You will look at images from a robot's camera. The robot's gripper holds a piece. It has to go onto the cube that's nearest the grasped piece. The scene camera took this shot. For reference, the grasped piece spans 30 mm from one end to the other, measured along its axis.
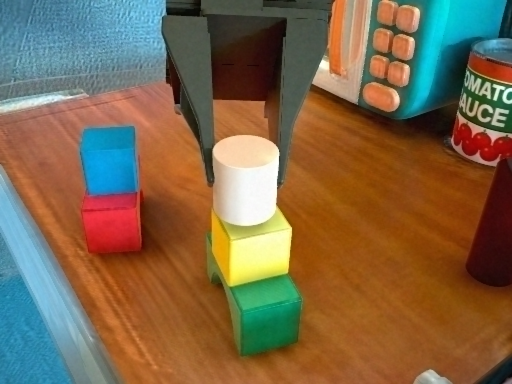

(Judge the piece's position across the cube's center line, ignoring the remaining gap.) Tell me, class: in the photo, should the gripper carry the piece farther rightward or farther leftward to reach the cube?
It should carry it farther rightward.
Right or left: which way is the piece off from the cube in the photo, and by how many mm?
Left, 3.2 mm
